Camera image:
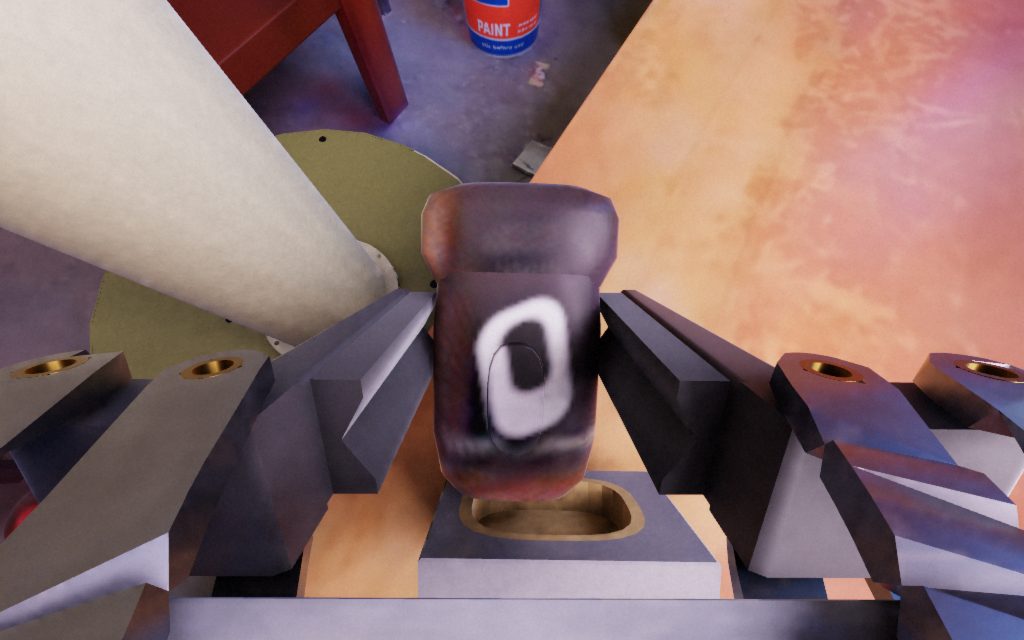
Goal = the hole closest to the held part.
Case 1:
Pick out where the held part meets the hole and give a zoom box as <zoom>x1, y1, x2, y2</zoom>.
<zoom>330, 100, 870, 640</zoom>
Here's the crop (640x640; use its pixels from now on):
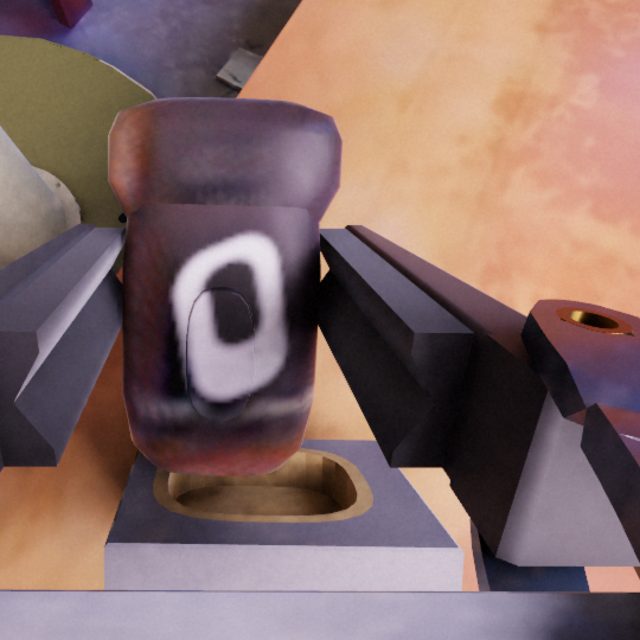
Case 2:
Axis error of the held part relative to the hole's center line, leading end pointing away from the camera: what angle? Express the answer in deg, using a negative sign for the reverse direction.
1
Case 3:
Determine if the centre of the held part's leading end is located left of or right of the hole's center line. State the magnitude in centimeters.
left, 1.13 cm
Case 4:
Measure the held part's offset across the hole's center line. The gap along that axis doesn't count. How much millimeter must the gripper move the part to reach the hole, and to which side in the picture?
11.3 mm to the right
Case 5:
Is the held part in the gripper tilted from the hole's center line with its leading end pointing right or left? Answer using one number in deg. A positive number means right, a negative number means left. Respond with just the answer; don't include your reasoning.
-1
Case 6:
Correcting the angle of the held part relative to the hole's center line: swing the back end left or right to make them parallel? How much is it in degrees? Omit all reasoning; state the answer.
left, 1°
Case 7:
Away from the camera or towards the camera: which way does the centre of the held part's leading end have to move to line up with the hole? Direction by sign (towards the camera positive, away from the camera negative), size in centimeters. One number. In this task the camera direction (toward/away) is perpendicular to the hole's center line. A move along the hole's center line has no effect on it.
0.61
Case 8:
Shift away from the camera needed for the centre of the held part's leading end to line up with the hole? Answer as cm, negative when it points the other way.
-0.61
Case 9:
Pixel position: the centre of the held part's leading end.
(216, 460)
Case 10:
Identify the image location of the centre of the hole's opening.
(260, 478)
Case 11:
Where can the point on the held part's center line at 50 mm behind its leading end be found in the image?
(221, 270)
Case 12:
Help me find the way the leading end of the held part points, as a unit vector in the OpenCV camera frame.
[-0.03, 0.99, 0.10]
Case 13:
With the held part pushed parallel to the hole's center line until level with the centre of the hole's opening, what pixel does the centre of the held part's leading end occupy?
(216, 461)
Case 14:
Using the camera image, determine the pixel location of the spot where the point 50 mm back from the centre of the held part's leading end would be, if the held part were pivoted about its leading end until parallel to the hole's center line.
(219, 270)
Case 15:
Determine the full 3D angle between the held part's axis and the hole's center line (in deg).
1°
